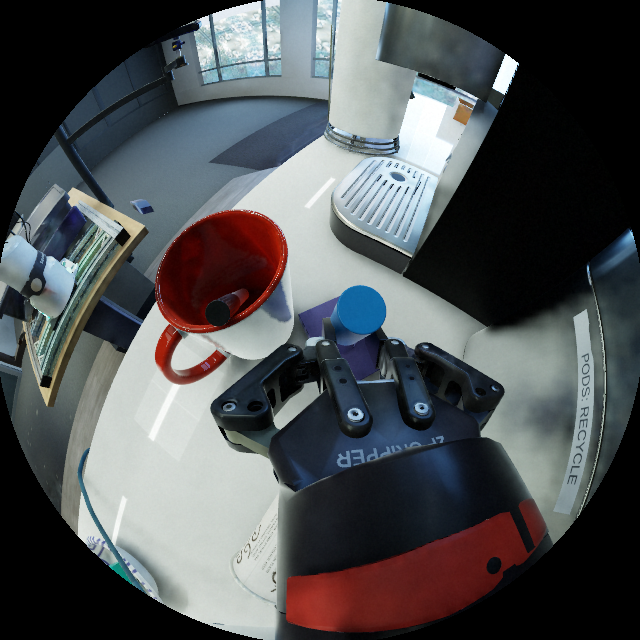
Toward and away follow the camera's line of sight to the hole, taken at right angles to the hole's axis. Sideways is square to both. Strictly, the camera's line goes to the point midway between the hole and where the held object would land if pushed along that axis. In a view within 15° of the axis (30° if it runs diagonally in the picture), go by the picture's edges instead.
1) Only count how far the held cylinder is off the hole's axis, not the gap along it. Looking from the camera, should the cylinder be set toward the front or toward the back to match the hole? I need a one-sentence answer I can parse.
It should be set toward the front.
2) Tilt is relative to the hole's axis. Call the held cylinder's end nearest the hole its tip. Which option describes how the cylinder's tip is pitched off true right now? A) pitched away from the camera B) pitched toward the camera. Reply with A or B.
A
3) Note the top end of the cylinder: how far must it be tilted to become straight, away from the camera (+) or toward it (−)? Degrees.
6.9°
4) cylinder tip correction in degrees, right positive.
4.1
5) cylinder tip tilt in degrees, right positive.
-4.1
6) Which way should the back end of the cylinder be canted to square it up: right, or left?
It should be canted left.
